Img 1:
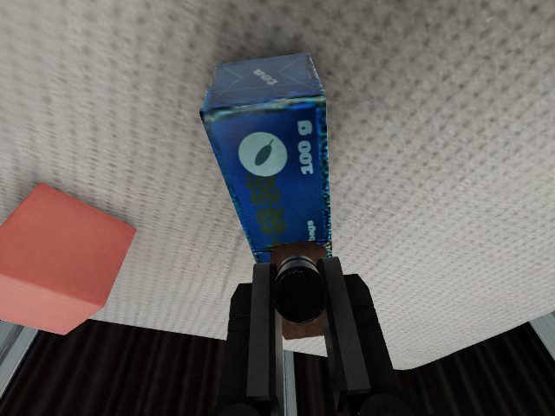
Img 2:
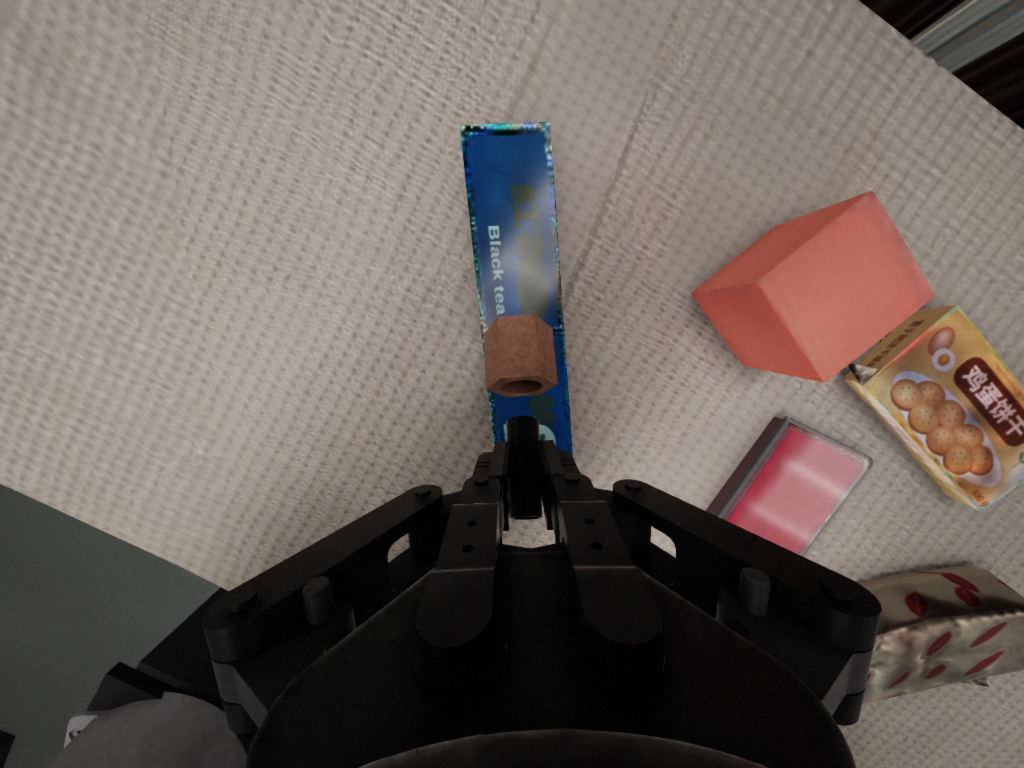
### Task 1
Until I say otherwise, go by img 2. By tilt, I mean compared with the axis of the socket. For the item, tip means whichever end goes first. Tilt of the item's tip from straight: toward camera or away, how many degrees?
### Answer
Away, 9°
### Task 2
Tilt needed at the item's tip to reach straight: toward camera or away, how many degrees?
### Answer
Toward, 9°
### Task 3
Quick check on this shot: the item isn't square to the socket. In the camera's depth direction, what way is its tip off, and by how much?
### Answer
Away from the camera, 9°
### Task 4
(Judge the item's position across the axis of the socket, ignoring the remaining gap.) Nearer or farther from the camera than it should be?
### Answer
farther
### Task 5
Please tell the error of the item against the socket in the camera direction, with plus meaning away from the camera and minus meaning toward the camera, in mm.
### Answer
+10.9 mm
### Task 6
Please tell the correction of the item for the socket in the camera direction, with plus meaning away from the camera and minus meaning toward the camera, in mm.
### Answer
-10.9 mm
